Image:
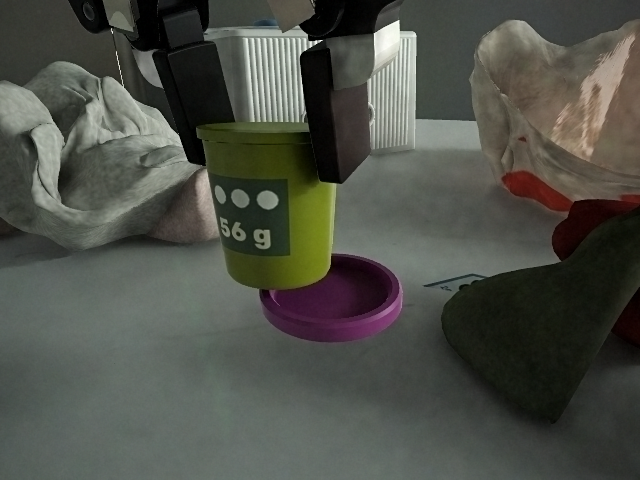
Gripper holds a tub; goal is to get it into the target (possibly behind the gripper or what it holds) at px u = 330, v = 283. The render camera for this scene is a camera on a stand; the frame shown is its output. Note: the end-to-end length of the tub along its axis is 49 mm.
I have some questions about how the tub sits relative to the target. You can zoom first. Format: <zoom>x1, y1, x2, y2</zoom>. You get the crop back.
<zoom>70, 50, 430, 410</zoom>
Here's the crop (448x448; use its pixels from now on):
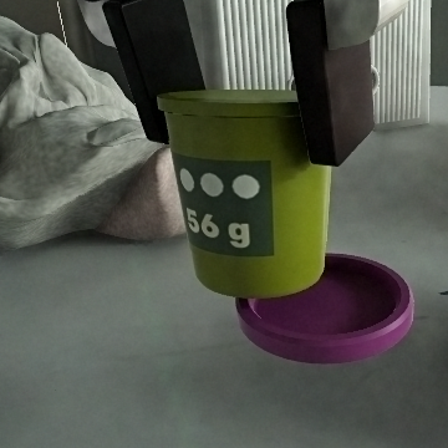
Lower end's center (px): (260, 271)
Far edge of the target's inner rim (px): (318, 257)
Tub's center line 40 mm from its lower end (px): (256, 131)
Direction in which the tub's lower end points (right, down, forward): [-0.01, 0.94, 0.33]
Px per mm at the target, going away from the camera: 1.8
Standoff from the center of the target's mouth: 3.7 mm
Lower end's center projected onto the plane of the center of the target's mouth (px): (261, 282)
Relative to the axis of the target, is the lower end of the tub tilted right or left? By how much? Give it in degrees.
Left, 2 deg
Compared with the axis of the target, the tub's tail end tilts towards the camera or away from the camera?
Away
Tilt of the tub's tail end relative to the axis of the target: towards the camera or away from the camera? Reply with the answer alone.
Away
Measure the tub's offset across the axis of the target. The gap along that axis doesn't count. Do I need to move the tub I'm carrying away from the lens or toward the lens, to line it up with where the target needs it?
I need to move it toward the lens.
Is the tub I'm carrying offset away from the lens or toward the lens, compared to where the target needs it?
It's offset away from the lens.
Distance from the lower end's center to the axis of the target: 19.1 mm
